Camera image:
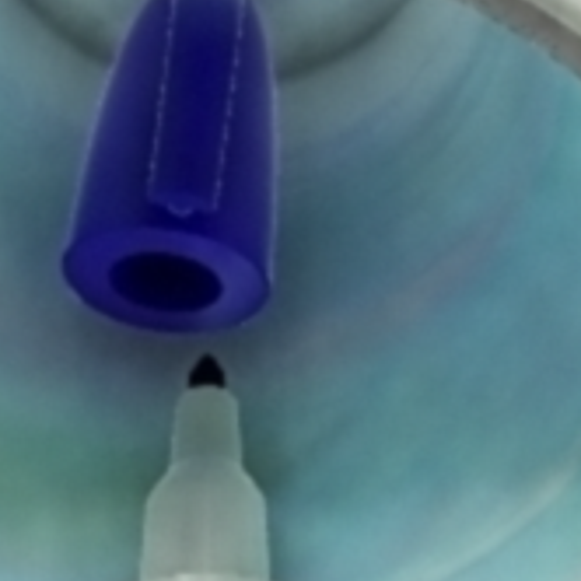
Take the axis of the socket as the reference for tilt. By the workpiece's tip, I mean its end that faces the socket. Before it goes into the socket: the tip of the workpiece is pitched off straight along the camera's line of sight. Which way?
Away from the lens

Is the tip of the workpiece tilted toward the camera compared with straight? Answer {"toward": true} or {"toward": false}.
{"toward": false}

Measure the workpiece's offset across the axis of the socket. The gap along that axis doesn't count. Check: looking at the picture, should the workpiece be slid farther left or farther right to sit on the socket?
Farther left

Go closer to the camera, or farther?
Closer.

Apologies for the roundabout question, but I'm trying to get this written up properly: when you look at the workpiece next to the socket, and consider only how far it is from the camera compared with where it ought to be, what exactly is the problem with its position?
It's too far from the camera

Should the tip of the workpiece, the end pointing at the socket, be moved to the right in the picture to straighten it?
Yes

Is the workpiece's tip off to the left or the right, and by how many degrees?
The left, 3°
